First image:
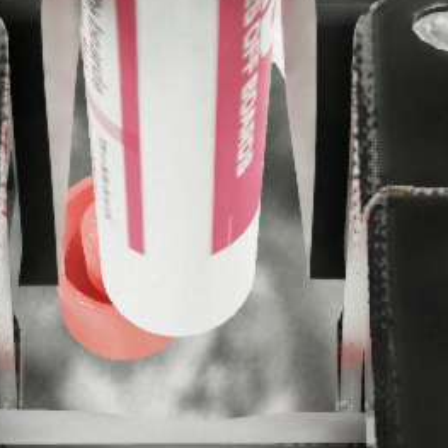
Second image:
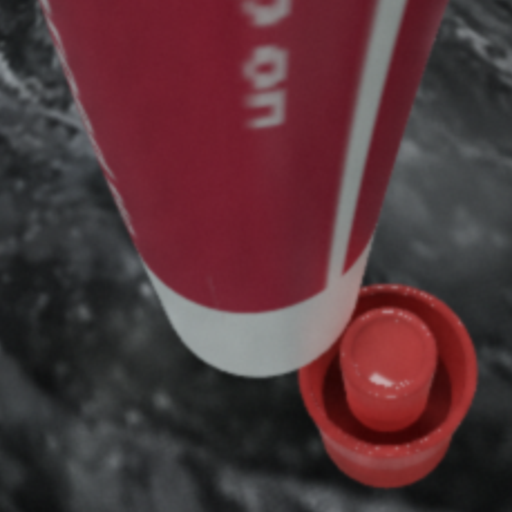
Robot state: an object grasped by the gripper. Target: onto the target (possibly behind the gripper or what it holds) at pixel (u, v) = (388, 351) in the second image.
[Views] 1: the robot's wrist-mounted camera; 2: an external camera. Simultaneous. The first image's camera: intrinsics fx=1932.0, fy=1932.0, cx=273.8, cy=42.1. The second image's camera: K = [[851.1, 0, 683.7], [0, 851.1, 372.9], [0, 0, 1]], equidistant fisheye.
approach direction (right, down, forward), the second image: [-0.34, 0.30, 0.89]
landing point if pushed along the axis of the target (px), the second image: (275, 330)

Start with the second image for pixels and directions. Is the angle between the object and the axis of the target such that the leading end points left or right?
left

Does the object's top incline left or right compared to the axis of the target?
right
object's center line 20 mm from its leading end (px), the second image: (253, 176)
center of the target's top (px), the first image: (121, 226)
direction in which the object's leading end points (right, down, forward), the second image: [-0.43, 0.22, 0.88]
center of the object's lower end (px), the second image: (261, 279)
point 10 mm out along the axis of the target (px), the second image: (390, 313)
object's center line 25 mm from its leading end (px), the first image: (178, 158)
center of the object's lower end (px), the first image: (178, 268)

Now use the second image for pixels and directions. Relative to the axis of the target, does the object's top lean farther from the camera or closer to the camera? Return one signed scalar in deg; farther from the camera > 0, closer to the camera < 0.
-6
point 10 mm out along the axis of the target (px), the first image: (119, 196)
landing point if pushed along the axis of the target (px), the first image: (177, 301)

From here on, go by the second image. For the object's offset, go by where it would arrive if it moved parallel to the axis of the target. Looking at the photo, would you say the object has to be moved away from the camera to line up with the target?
No

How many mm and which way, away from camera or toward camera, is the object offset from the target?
3.9 mm away from the camera.
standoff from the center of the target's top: 12.1 mm

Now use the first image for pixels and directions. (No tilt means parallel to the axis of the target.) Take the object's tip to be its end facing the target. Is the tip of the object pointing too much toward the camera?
Yes

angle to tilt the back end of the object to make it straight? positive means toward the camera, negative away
+7°
